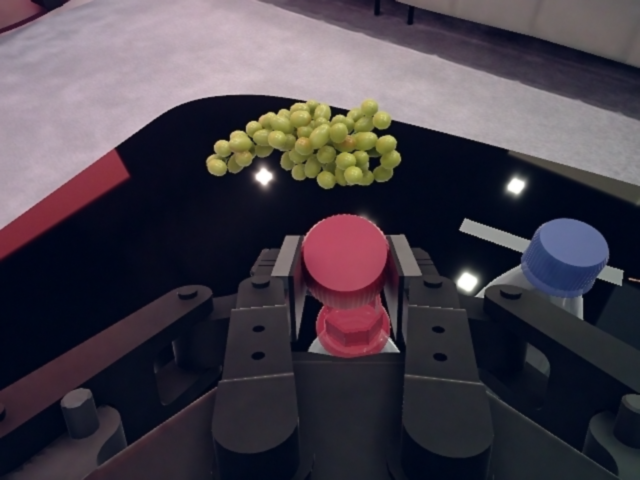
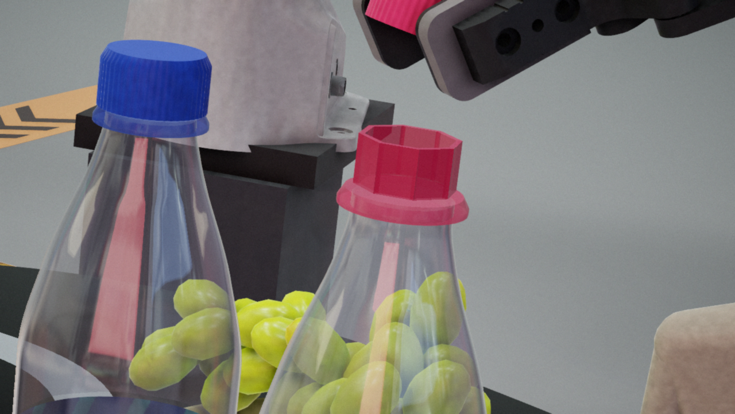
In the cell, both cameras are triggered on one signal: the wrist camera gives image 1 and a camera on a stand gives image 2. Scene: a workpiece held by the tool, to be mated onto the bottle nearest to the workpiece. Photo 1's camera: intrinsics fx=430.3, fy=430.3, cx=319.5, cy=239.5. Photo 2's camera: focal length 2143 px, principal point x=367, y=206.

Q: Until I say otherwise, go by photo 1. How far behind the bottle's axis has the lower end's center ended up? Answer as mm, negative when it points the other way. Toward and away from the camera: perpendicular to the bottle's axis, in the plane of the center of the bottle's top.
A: 0.5
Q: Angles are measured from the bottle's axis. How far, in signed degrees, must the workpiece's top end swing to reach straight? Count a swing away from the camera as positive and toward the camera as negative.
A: +15°
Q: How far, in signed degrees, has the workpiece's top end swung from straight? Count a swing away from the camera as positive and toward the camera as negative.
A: -15°
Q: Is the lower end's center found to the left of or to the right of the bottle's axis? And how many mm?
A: Left, 2.5 mm
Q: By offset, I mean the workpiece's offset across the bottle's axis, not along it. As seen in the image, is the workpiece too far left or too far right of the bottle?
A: Too far left
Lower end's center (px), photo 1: x=345, y=268
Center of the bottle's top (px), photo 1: x=352, y=305
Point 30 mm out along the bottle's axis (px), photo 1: x=351, y=260
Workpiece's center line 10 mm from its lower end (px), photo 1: x=345, y=258
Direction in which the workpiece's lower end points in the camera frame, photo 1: [0.05, 0.41, 0.91]
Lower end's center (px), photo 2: x=425, y=36
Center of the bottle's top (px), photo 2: x=410, y=136
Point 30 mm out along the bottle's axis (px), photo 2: x=426, y=12
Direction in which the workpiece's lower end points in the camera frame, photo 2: [-0.34, 0.93, 0.12]
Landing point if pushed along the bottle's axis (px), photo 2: x=413, y=139
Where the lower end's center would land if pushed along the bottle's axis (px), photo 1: x=346, y=304
